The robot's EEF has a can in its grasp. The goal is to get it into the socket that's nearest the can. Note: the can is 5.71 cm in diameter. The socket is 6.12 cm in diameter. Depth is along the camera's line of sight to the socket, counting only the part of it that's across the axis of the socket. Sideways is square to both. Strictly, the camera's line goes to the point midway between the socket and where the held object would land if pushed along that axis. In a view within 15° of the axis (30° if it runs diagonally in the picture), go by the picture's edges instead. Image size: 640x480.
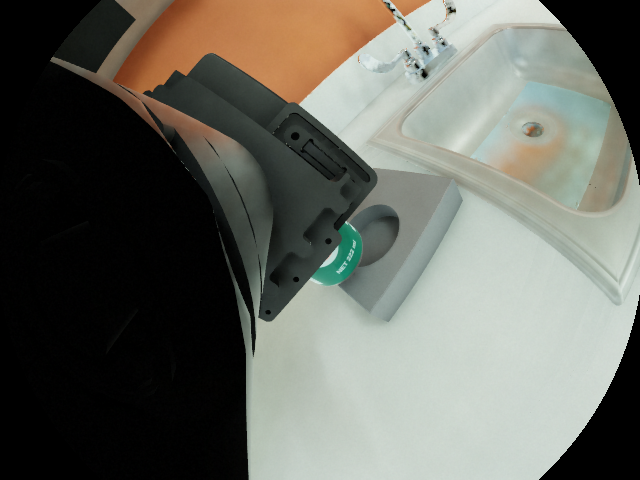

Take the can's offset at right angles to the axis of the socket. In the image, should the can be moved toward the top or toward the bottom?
Top
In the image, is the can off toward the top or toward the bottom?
Bottom
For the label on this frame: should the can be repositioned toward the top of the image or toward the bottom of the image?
Top
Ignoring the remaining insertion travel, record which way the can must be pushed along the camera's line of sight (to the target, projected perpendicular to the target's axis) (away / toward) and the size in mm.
Toward, 7.2 mm
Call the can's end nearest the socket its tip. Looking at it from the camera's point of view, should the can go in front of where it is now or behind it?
front
